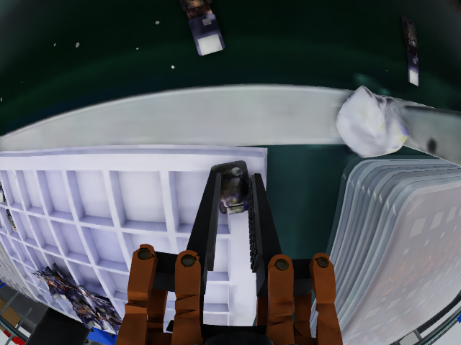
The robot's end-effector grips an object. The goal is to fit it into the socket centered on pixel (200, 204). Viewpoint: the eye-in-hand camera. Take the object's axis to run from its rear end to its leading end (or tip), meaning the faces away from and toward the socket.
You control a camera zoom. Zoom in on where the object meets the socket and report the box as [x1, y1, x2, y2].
[140, 60, 350, 270]
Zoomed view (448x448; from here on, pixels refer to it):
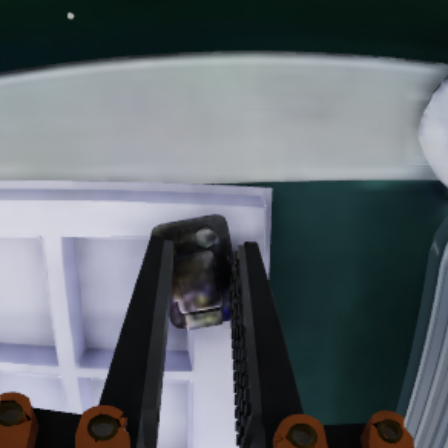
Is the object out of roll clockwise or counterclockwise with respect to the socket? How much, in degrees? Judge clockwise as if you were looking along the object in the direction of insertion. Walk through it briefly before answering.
Across its leading end, its midline runs from (161, 279) to (235, 266)
Matched to the socket, that would run from (160, 272) to (235, 273)
So it's rolled about 12° counterclockwise
Answer: 12 degrees counterclockwise
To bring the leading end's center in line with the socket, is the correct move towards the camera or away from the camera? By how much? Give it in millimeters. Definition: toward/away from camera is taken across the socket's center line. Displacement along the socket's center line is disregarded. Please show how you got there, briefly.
Leading end at (197, 273), socket at (129, 308)
Gap along the axis ≈ 2.1 mm
Pushed straight in, it lands at (197, 271)
Its miss has a component of 46.4 px towards the camera
Scale that way ≈ 2.52 px/mm
Offset = 46.4 / 2.52 = 18.4 mm
Answer: 18.4 mm away
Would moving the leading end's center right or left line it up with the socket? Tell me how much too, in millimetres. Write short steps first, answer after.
Leading end at (197, 273), socket at (129, 308)
Gap along the axis ≈ 2.1 mm
Pushed straight in, it lands at (197, 271)
Its miss has a component of 62.8 px right
Scale that way ≈ 2.79 px/mm
Offset = 62.8 / 2.79 = 22.5 mm
Answer: 22.5 mm left
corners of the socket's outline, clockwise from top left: (60, 236), (195, 237), (193, 371), (75, 367)
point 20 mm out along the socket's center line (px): (122, 335)
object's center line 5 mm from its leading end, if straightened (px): (198, 278)
